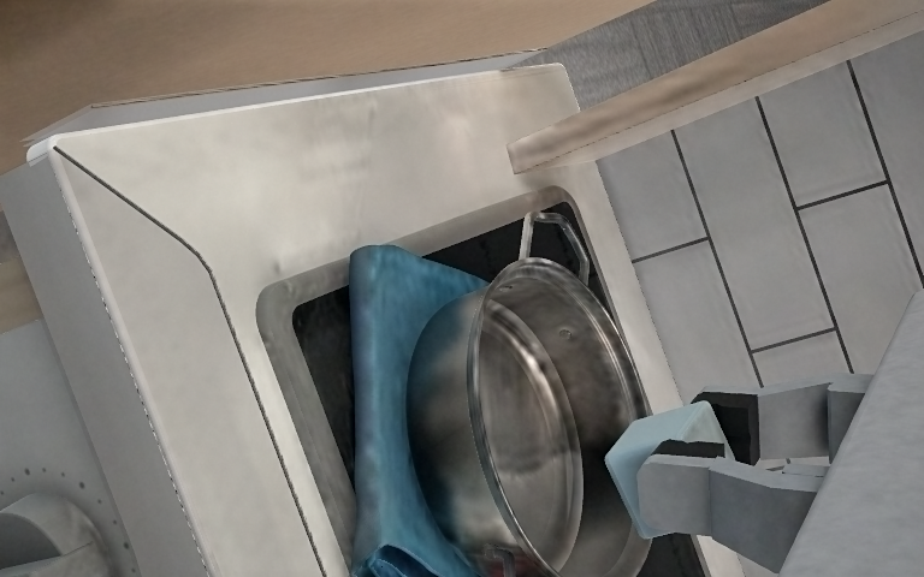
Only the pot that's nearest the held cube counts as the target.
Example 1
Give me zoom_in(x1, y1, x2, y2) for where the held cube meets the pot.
zoom_in(250, 27, 800, 577)
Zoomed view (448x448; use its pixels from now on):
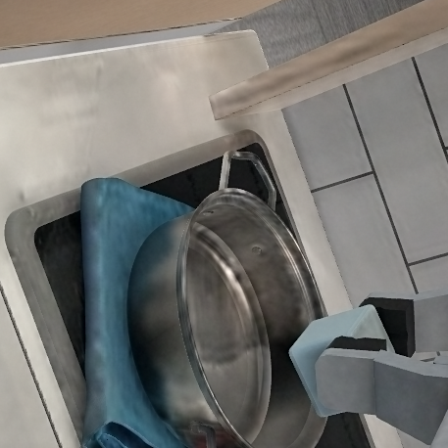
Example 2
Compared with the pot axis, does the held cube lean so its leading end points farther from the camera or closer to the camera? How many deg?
0.1° farther
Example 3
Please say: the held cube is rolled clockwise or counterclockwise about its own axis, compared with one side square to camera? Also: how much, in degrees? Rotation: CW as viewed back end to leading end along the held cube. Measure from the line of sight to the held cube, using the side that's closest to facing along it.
20.1° counterclockwise
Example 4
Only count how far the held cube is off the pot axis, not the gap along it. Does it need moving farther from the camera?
Yes.
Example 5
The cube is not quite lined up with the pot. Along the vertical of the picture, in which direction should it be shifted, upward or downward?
Upward
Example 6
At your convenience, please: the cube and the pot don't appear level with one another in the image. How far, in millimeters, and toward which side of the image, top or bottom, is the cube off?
Toward the bottom, 19 mm
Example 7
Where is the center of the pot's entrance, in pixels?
[263, 322]
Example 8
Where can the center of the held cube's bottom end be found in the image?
[313, 368]
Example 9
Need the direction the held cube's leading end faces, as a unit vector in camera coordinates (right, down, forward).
[-0.79, 0.30, 0.53]
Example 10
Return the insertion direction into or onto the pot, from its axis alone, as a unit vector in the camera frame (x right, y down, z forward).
[-0.80, 0.27, 0.53]
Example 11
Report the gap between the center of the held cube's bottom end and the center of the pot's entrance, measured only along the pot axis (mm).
29
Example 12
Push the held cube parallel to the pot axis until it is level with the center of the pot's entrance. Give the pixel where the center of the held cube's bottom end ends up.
[236, 385]
